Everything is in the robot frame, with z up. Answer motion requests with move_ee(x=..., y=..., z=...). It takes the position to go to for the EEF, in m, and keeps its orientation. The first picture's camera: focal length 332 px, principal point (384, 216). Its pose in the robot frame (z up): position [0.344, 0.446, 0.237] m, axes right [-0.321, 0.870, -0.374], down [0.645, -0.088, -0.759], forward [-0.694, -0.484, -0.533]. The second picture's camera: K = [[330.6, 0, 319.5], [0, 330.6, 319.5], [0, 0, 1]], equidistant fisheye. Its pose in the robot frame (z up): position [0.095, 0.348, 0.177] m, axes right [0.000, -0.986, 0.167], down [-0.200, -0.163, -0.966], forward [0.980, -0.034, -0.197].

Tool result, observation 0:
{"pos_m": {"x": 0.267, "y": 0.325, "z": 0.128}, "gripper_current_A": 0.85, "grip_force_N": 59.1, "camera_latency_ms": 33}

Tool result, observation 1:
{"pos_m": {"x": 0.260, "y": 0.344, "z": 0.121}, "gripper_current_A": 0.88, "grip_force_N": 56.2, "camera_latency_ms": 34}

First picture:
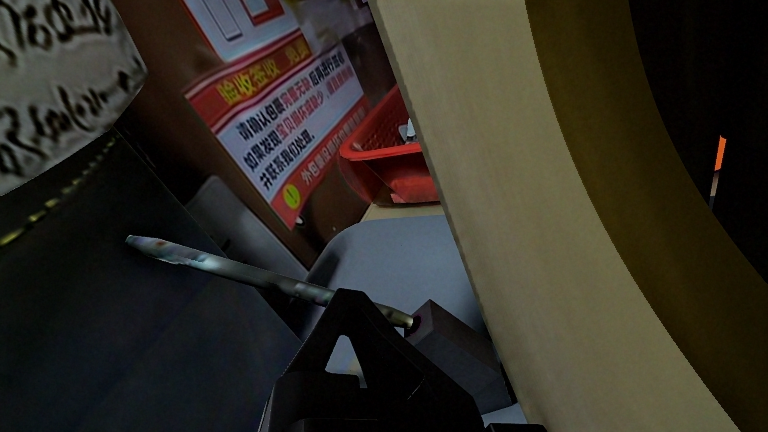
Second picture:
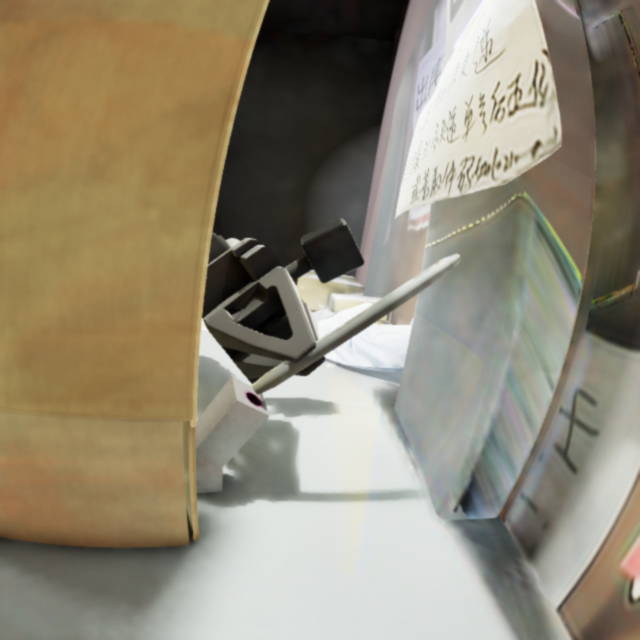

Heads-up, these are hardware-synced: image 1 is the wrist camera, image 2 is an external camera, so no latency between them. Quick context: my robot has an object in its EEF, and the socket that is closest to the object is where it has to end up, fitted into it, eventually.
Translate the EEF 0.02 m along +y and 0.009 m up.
move_ee(x=0.260, y=0.364, z=0.130)
